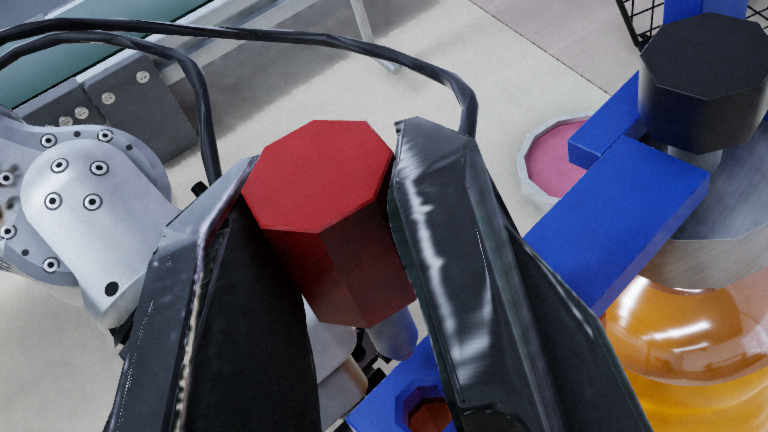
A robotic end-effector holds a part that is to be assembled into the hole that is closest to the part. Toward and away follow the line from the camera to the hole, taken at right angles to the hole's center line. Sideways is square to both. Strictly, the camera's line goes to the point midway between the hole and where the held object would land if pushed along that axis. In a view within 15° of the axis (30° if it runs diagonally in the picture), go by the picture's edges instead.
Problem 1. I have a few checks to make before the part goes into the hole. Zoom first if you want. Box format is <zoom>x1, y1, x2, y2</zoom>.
<zoom>260, 132, 560, 432</zoom>
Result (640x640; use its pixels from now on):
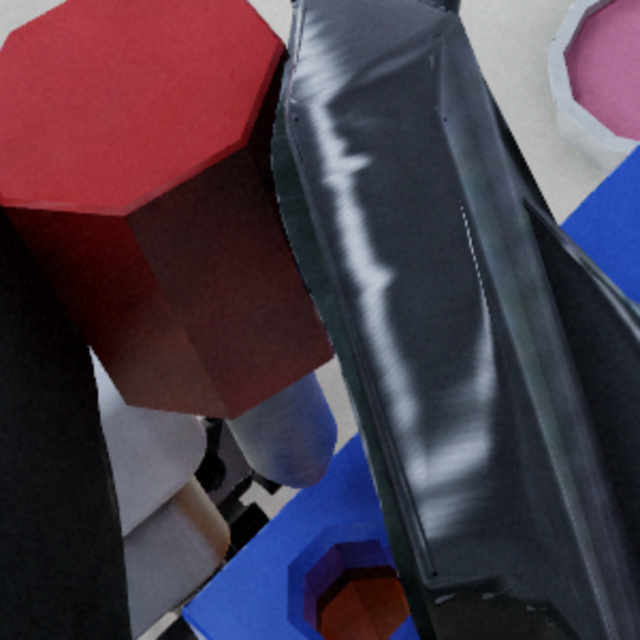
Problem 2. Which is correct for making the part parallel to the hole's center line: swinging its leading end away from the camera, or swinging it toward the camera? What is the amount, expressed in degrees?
1 deg away
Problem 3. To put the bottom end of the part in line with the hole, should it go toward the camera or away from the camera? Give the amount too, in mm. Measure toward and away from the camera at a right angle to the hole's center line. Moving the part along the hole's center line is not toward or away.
8 mm toward
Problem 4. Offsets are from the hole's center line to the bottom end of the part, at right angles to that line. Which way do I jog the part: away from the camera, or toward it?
toward
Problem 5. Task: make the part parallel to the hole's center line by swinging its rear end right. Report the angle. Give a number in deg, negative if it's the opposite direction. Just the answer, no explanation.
1
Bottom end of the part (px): [303, 465]
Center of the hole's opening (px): [355, 587]
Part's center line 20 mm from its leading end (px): [229, 313]
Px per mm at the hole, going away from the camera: 12.7
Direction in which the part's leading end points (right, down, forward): [0.26, 0.63, 0.73]
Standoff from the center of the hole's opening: 5 mm
